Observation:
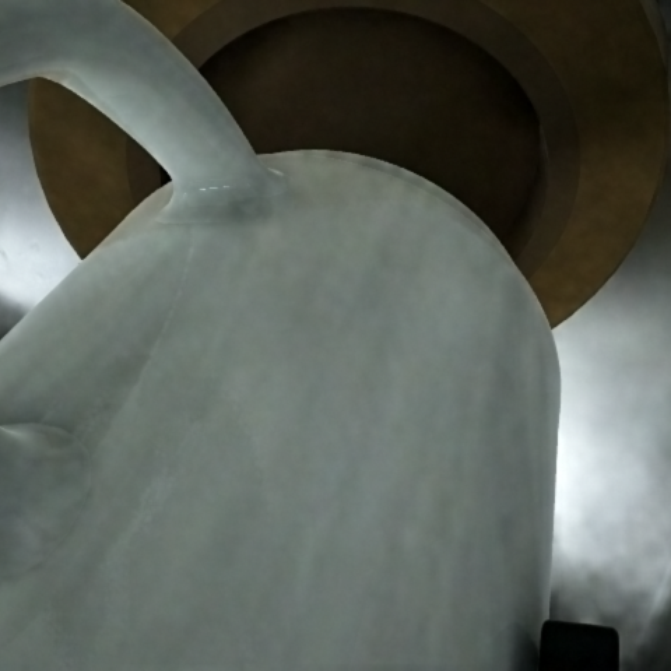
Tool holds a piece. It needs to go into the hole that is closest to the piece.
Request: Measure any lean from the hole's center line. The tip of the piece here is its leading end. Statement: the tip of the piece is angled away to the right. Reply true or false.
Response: true

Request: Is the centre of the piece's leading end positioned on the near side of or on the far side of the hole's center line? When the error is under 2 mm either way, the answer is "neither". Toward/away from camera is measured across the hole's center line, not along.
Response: far side

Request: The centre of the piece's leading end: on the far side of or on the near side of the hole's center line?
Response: far side

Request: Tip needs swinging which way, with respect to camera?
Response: Toward the camera.

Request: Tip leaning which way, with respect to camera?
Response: Away from the camera.

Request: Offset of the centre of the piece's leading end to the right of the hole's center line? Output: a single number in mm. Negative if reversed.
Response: -1.6

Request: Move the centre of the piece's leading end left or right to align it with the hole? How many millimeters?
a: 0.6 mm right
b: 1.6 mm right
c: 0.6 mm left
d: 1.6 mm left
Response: b

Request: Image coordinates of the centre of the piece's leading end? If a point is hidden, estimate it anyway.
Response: [347, 316]

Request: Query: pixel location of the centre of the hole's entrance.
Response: [357, 197]

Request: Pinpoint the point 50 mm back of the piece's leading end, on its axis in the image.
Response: [240, 558]

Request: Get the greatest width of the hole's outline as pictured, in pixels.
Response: 389 px

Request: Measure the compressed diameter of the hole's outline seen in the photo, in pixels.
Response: 320 px

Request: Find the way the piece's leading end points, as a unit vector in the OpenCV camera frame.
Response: [0.22, -0.63, 0.74]

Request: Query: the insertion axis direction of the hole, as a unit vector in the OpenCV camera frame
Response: [-0.04, -0.73, 0.68]

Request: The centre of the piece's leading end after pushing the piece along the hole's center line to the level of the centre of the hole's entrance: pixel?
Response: [349, 216]
